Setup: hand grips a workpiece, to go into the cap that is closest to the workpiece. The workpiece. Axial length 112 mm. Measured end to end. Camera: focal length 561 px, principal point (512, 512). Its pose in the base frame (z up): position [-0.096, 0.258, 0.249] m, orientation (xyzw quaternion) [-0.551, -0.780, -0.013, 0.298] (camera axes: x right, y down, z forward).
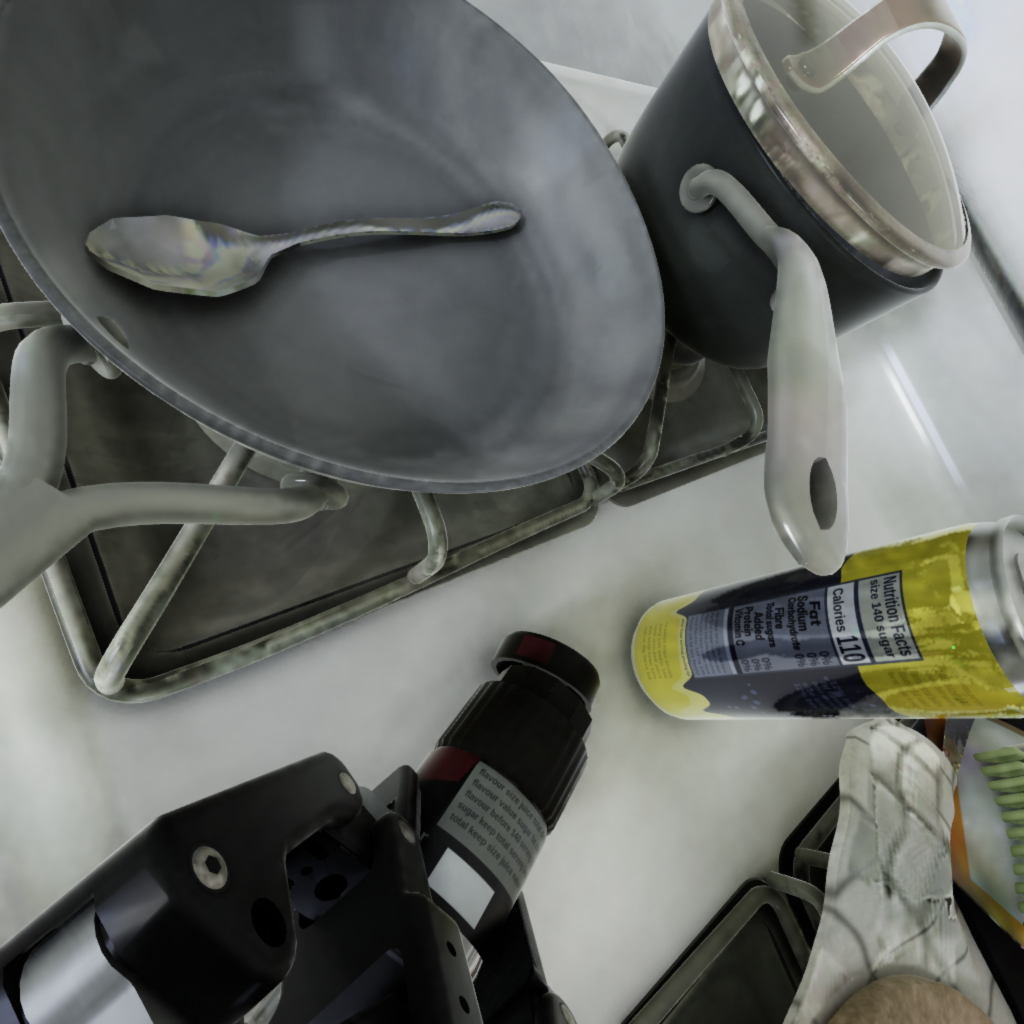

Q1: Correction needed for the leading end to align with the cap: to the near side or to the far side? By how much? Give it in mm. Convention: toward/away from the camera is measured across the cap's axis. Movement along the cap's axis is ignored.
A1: far side, 19.3 mm
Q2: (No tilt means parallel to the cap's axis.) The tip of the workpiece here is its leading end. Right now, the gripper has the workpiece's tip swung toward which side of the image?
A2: Right
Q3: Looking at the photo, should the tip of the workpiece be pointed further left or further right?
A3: It should be pointed further left.
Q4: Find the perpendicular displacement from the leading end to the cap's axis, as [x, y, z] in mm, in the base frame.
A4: [1.3, 5.2, -19.0]
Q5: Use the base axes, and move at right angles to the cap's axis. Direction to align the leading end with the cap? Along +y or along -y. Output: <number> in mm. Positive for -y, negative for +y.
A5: -5.2
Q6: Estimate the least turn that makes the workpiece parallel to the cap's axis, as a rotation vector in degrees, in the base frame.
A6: [2, 7, 12]
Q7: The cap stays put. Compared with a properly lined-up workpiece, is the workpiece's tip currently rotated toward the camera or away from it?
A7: The tip is rotated 12° away from the camera.
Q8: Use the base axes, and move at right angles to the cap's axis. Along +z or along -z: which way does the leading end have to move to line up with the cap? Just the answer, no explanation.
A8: -z
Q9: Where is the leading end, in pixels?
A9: (545, 702)
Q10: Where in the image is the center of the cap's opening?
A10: (539, 687)
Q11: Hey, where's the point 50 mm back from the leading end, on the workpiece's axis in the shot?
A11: (459, 838)
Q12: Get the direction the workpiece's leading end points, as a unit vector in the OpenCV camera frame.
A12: [0.52, -0.55, 0.65]
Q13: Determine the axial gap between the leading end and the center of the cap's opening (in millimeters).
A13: 9.9 mm
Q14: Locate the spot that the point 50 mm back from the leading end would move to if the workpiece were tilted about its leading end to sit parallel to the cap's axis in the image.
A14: (477, 857)
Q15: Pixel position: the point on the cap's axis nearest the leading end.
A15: (529, 711)
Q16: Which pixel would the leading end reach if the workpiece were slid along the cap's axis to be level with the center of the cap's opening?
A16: (556, 676)
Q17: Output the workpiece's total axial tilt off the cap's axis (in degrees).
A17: 14°
